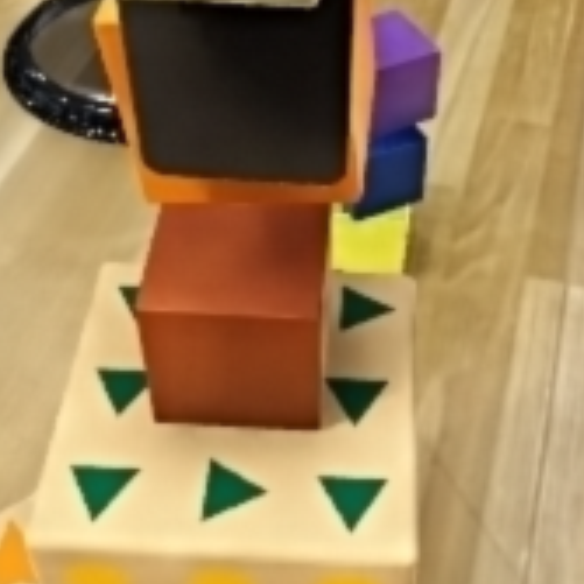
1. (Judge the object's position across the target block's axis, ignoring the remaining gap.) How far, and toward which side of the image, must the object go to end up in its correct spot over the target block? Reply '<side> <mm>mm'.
left 5mm

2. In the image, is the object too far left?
No

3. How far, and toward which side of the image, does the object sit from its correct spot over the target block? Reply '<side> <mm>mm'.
right 5mm

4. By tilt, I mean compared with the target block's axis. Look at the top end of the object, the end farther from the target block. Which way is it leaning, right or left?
Left

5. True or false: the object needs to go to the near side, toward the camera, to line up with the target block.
False
